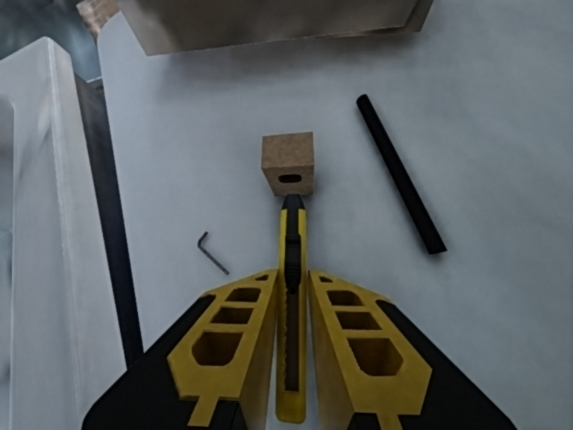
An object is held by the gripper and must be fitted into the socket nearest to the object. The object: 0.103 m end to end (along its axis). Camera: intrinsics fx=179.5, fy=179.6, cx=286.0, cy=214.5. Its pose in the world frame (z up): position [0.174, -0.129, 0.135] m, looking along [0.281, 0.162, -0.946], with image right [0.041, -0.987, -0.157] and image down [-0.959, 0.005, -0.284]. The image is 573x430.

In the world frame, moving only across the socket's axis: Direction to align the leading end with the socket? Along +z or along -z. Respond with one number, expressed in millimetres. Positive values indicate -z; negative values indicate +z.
5
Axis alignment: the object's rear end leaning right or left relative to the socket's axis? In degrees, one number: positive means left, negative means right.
1.2
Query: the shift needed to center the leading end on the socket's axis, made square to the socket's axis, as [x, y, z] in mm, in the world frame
[-0.1, 3.0, -5.5]
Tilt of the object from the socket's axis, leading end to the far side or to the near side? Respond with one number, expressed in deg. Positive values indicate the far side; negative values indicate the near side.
3.1
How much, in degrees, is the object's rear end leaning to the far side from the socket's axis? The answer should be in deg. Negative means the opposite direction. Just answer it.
-3.1
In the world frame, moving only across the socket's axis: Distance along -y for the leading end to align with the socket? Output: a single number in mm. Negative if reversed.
-3
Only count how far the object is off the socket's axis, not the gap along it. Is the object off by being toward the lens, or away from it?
Toward the lens, 6 mm.
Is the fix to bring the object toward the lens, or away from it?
Away from the lens, 6 mm.
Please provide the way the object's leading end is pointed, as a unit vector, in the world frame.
[1.00, 0.03, -0.06]
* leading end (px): (293, 196)
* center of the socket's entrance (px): (289, 178)
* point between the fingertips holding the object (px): (292, 276)
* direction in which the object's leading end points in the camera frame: [0.02, -0.94, 0.34]
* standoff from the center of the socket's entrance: 15 mm
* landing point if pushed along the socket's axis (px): (293, 174)
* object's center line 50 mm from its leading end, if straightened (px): (294, 283)
